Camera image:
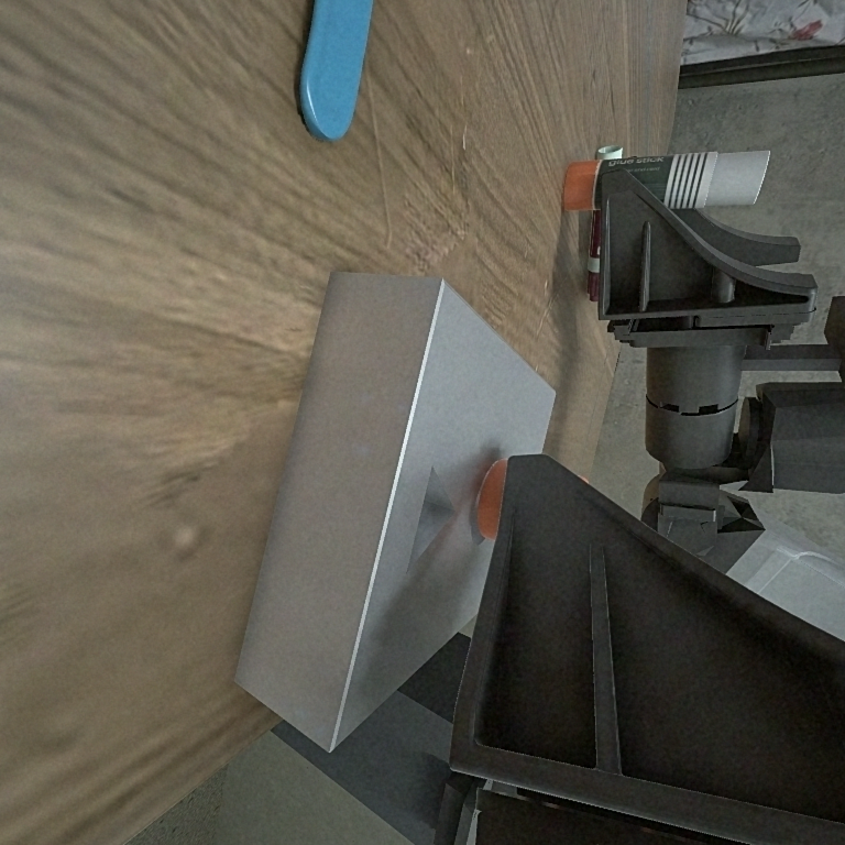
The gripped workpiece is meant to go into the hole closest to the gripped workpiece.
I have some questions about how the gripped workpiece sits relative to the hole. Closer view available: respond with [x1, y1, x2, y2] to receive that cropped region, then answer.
[390, 390, 570, 570]
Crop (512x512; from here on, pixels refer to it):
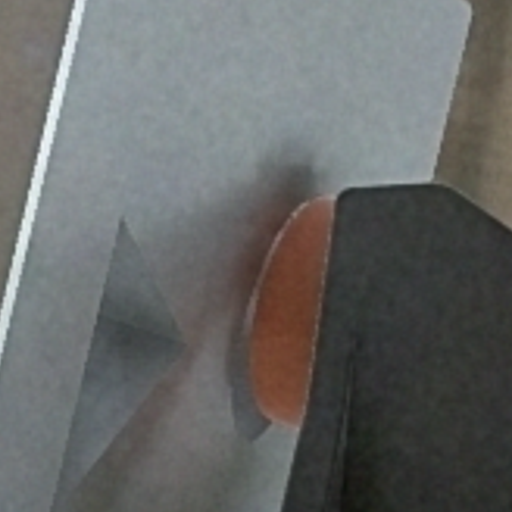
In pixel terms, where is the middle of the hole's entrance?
(283, 320)
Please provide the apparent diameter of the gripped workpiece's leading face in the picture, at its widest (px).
231
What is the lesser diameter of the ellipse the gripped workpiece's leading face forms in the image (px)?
90
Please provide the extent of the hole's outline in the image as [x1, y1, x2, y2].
[232, 201, 327, 441]
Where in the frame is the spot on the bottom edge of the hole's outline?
(248, 442)
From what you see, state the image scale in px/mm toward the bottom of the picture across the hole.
8.0
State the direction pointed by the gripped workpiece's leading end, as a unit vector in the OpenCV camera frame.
[-0.81, -0.17, 0.57]
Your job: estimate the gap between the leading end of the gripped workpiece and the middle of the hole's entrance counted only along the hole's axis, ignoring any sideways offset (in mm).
4.5
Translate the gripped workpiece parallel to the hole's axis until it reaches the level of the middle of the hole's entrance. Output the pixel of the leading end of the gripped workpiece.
(269, 296)
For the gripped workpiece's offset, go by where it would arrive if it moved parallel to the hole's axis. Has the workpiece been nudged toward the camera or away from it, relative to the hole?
Toward it
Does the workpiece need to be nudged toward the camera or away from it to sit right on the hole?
Away from it
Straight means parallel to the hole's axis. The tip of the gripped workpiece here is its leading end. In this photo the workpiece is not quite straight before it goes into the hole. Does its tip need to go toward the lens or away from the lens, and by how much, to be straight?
Toward the lens, 8°
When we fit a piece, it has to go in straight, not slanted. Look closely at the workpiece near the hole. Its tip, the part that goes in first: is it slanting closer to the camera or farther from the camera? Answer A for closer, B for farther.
B
